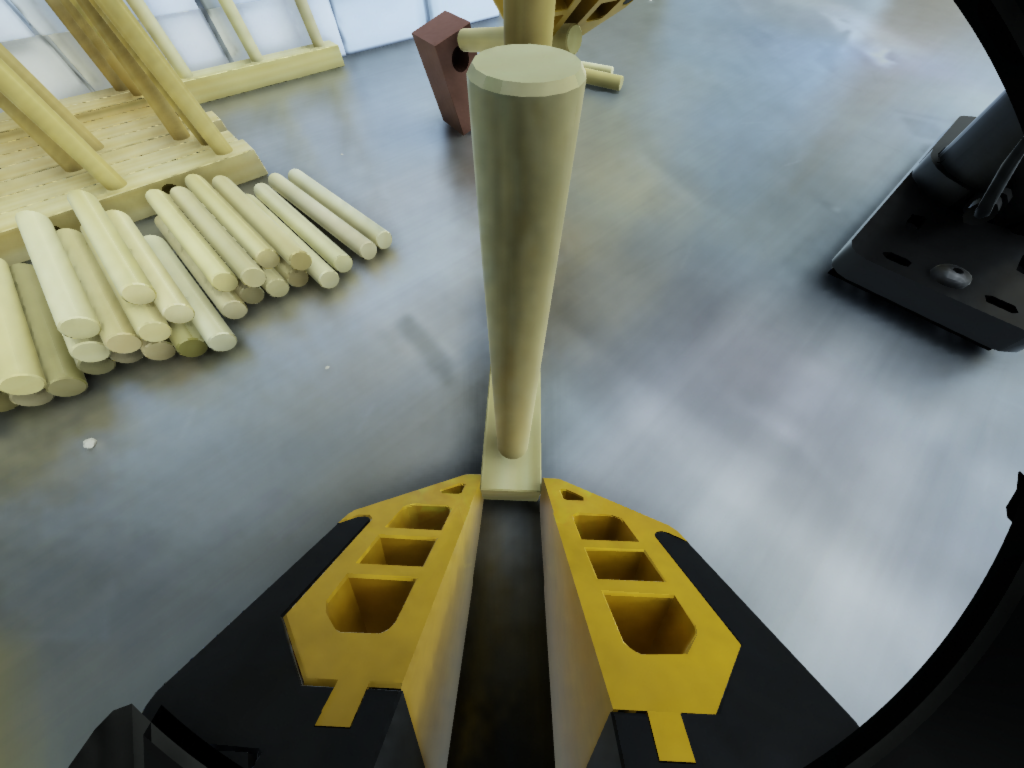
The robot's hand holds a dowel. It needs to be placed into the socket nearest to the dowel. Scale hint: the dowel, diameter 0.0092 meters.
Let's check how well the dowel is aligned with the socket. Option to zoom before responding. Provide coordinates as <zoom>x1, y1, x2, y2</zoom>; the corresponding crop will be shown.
<zoom>410, 0, 530, 120</zoom>
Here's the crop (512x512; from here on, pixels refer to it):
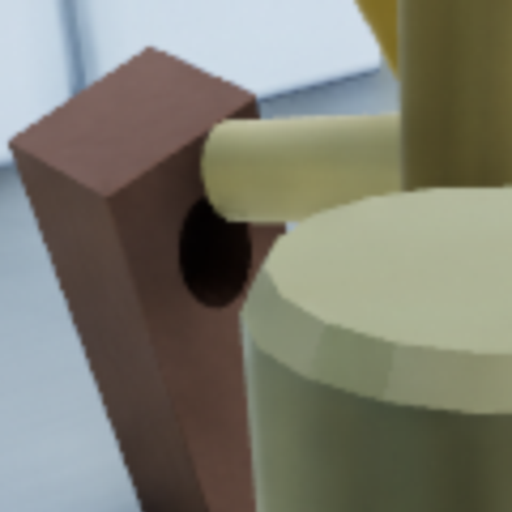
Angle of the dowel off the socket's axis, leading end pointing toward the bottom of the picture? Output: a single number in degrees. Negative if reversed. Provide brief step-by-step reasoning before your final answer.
Leading end at (230, 172)
30 mm back along its center line: (354, 171)
If it were straight, that would be at (352, 235)
The difference has a component of 58.6 px toward the top of the picture
At about 11.24 px/mm, that's 58.6 / 11.24 = 5.2 mm
Its tail end leans asin(5.2 / 30) = 10° that way, so its leading end points toward the bottom of the picture
Answer: 10
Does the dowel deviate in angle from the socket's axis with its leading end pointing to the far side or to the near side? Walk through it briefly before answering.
Leading end at (230, 172)
30 mm back along its center line: (354, 171)
If it were straight, that would be at (352, 235)
The difference has a component of 12.0 px to the near side
At about 7.29 px/mm, that's 12.0 / 7.29 = 1.6 mm
Its tail end leans asin(1.6 / 30) = 3° that way, so its leading end points to the far side
Answer: far side
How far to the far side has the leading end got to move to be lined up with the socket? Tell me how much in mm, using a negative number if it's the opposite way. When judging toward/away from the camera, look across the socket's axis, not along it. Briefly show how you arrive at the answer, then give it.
Leading end at (230, 172), socket at (215, 252)
Gap along the axis ≈ 5.1 mm
Pushed straight in, it lands at (210, 162)
Its miss has a component of 23.0 px to the near side
Scale that way ≈ 6.92 px/mm
Offset = 23.0 / 6.92 = 3.3 mm
Answer: 3.3
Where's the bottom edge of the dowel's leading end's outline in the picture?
(223, 219)
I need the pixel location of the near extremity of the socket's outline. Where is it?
(180, 234)
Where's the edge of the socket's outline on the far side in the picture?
(250, 270)
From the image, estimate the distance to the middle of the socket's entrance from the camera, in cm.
27.6 cm
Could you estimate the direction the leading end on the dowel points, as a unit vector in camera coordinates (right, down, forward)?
[-0.59, -0.59, 0.56]
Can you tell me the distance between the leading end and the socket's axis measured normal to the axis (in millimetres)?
8.8 mm
